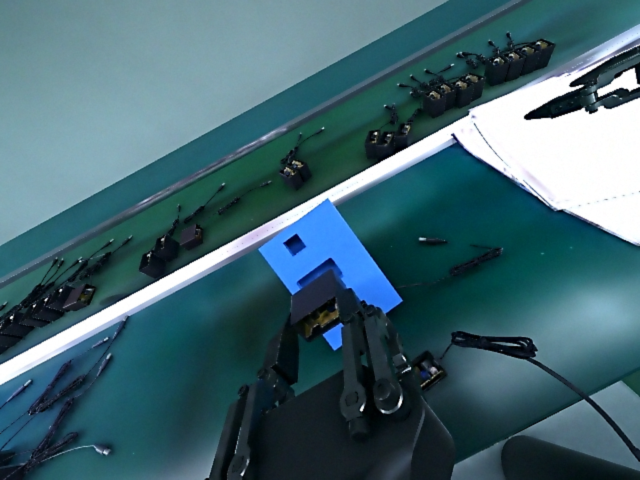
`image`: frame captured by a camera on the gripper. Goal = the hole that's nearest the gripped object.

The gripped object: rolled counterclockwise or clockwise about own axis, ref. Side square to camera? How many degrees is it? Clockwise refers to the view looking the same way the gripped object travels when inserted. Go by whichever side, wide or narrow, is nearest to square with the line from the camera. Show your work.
Across its leading end, its midline runs from (298, 303) to (339, 276)
Square to the camera, that would run from (293, 294) to (343, 285)
So it's rolled about 28° counterclockwise
Answer: Counterclockwise, 28°
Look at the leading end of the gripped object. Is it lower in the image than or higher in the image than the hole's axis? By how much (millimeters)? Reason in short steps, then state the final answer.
Leading end at (318, 290), hole at (320, 279)
Gap along the axis ≈ 40.2 mm
Pushed straight in, it lands at (318, 280)
Its miss has a component of 1.6 px down in the image
Scale that way ≈ 0.85 px/mm
Offset = 1.6 / 0.85 = 1.9 mm
Answer: Lower, 1.9 mm
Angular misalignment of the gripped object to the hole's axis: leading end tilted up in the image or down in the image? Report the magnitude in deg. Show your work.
Leading end at (318, 290)
30 mm back along its center line: (321, 311)
If it were straight, that would be at (318, 300)
The difference has a component of 11.8 px down in the image
At about 1.17 px/mm, that's 11.8 / 1.17 = 10.1 mm
Its tail end leans asin(10.1 / 30) = 20° that way, so its leading end points up in the image
Answer: Up, 20°
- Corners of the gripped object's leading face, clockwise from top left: (290, 295), (331, 267), (346, 285), (306, 311)
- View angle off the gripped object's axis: 36°
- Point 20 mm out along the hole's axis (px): (320, 283)
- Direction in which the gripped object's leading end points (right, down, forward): [-0.11, -0.37, 0.92]
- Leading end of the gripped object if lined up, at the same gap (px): (320, 288)
